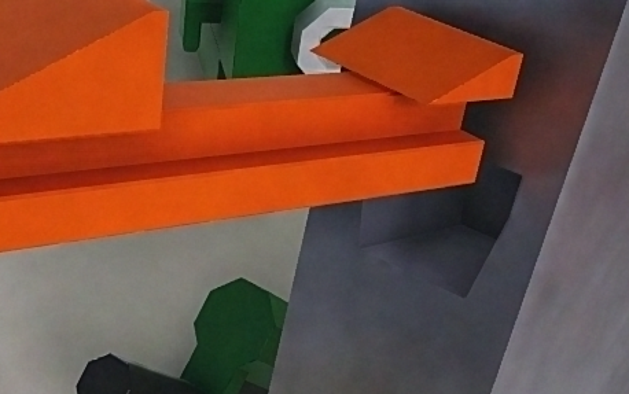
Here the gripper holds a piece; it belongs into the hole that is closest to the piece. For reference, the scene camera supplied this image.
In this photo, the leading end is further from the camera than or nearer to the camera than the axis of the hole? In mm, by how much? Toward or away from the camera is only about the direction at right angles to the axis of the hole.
nearer, 6.4 mm
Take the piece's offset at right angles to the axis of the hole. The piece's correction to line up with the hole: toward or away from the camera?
Away
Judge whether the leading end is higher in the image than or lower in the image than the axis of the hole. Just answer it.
higher
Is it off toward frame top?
Yes
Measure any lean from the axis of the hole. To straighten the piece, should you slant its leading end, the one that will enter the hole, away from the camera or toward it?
away
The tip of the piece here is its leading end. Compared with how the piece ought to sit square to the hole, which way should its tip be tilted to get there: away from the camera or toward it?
Away from the camera
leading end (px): [443, 96]
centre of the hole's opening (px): [427, 211]
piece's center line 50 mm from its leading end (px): [44, 129]
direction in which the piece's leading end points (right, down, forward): [0.82, -0.23, 0.53]
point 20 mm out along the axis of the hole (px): [329, 232]
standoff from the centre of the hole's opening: 4.2 mm
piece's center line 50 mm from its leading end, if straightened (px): [115, 121]
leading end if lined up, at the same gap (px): [408, 215]
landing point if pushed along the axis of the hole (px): [462, 95]
